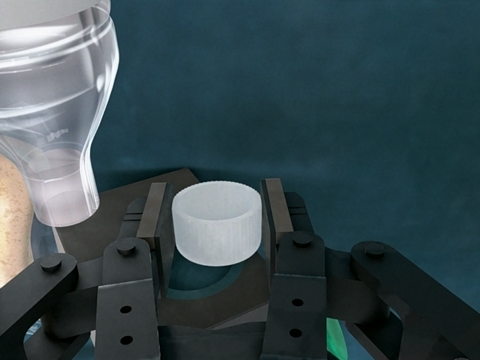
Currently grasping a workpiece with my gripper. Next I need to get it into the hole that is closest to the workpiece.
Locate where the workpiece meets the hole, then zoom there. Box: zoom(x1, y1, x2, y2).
zoom(110, 100, 370, 360)
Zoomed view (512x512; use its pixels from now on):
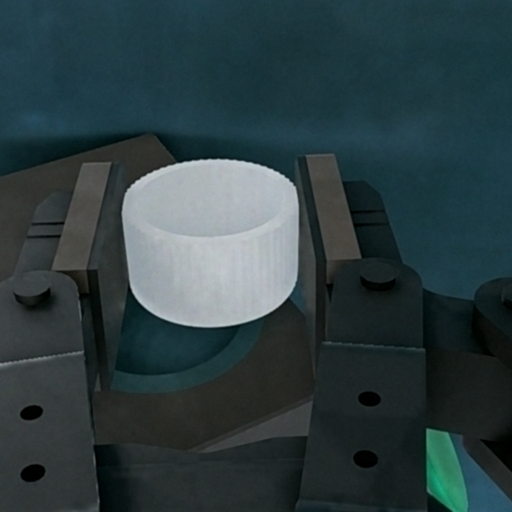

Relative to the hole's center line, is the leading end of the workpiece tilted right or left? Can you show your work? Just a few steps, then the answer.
Leading end at (214, 281)
10 mm back along its center line: (212, 235)
If it were straight, that would be at (214, 240)
The difference has a component of 1.6 px left
At about 5.59 px/mm, that's 1.6 / 5.59 = 0.3 mm
Its tail end leans asin(0.3 / 10) = 2° that way, so its leading end points right
=> Right

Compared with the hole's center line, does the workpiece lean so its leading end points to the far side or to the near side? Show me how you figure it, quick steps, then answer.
If it were straight, the workpiece would be seen about 47° from end-on
It's seen about 57° from end-on
Its tail end leans 57 - 47 = 10° to the far side, so its leading end points to the near side
=> Near side

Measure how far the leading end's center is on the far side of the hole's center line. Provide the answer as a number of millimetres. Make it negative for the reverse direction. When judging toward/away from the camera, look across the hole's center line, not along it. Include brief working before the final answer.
Leading end at (214, 281), hole at (155, 307)
Gap along the axis ≈ 9.3 mm
Pushed straight in, it lands at (214, 317)
Its miss has a component of 12.2 px to the near side
Scale that way ≈ 3.77 px/mm
Offset = 12.2 / 3.77 = 3.2 mm
=> -3.2
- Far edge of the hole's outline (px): (156, 249)
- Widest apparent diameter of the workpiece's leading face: 165 px
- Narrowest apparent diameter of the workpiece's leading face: 92 px
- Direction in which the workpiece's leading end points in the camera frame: [0.02, 0.90, 0.44]
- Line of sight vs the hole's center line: 45°
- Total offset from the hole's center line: 11.5 mm
